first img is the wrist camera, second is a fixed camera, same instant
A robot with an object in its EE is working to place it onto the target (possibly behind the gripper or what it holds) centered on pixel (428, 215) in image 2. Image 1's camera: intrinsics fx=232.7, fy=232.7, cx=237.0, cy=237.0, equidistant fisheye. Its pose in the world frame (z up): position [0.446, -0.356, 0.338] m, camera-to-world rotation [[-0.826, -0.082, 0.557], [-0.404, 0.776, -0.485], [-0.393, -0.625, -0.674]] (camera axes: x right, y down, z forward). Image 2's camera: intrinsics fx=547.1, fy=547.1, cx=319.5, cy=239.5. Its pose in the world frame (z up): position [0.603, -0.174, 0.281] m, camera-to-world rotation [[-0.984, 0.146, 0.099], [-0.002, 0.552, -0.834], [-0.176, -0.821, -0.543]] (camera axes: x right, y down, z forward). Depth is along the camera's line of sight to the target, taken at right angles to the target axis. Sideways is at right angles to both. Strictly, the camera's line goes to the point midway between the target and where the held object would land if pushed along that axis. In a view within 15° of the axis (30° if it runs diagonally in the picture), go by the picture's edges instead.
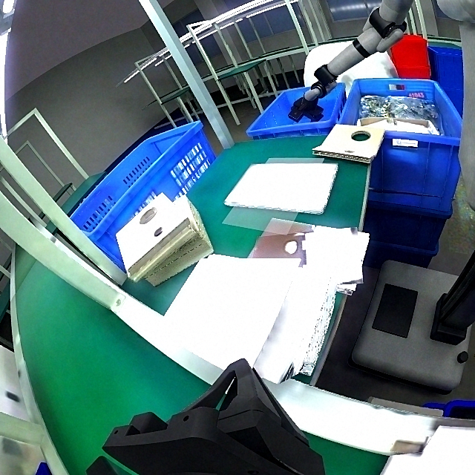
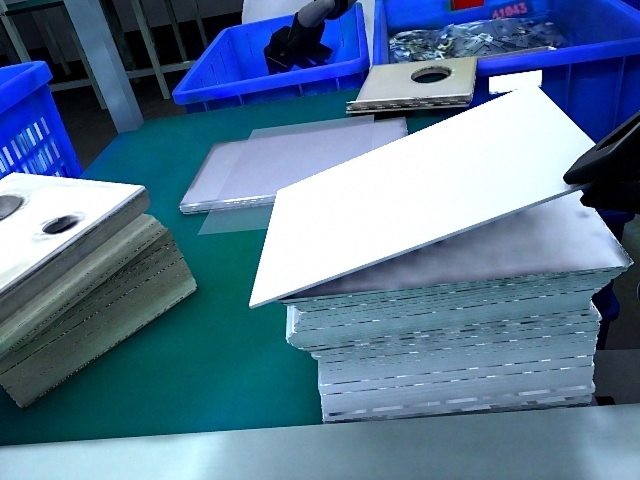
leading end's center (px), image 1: (216, 303)
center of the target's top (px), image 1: (237, 307)
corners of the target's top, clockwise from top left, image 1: (210, 253), (324, 278), (279, 385), (165, 326)
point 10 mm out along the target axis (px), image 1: (233, 303)
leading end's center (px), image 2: (407, 186)
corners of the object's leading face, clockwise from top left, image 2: (278, 193), (534, 85), (623, 174), (250, 310)
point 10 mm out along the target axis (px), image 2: (426, 198)
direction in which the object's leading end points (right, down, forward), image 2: [0.43, 0.78, 0.46]
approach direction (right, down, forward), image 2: [0.18, 0.82, 0.54]
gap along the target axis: 24 mm
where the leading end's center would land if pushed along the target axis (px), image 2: (411, 227)
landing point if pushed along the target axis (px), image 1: (226, 312)
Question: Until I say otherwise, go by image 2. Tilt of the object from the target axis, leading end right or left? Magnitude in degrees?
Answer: right, 15.8°
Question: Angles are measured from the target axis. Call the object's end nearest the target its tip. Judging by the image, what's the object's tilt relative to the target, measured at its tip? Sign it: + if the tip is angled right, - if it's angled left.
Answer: 15.8°
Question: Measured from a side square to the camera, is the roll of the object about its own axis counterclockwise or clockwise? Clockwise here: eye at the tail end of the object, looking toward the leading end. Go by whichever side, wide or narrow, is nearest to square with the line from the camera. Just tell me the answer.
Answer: clockwise
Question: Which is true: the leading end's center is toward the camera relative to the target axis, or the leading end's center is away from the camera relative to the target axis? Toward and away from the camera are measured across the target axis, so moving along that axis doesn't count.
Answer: toward
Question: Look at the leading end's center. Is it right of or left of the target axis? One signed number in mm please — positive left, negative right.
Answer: 9
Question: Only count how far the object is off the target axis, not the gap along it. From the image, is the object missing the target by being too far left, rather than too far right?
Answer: Yes
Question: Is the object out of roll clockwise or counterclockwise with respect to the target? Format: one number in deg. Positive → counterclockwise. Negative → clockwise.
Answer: 1.4
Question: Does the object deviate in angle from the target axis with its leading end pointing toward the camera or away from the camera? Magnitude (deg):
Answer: toward, 1.2°
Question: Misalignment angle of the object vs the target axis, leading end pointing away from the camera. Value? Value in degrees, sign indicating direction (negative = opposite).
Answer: -1.2
